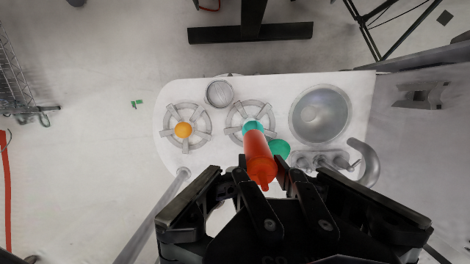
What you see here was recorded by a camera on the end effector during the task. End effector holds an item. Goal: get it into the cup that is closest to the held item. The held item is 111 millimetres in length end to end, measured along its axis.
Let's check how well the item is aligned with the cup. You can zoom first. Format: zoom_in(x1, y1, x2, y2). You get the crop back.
zoom_in(210, 80, 320, 190)
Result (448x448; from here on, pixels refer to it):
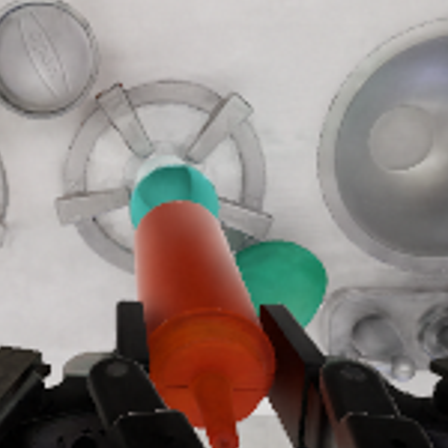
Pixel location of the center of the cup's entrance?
[174, 208]
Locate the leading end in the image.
[178, 241]
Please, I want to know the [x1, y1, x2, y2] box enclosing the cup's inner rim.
[131, 166, 217, 249]
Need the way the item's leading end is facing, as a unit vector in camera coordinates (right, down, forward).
[0.03, -0.34, 0.94]
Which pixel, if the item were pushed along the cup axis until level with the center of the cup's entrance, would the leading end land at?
[161, 193]
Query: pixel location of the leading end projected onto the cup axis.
[195, 261]
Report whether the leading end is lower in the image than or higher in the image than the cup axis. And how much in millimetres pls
higher, 8 mm
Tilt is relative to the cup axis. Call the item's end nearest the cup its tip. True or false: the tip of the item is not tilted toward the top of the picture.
False
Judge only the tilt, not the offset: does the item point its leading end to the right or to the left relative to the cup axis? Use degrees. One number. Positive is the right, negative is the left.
0
